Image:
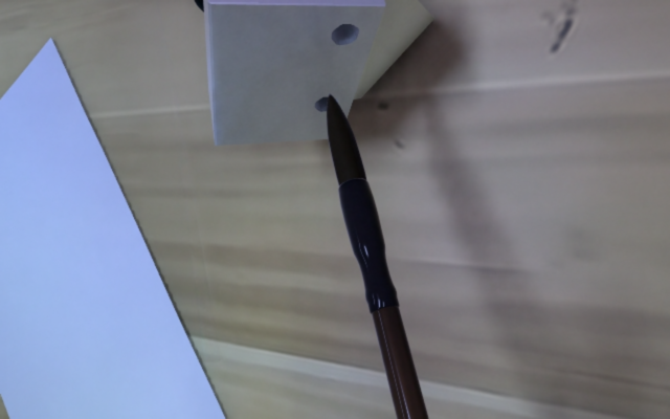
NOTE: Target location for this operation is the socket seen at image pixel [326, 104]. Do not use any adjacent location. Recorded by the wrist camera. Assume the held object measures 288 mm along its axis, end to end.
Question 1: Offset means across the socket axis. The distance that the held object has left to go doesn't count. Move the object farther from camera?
Yes
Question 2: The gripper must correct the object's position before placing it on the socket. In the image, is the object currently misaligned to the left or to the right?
To the right
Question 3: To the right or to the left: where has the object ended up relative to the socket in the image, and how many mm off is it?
To the right, 2 mm
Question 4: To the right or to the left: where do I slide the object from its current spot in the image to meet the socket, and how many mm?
To the left, 2 mm
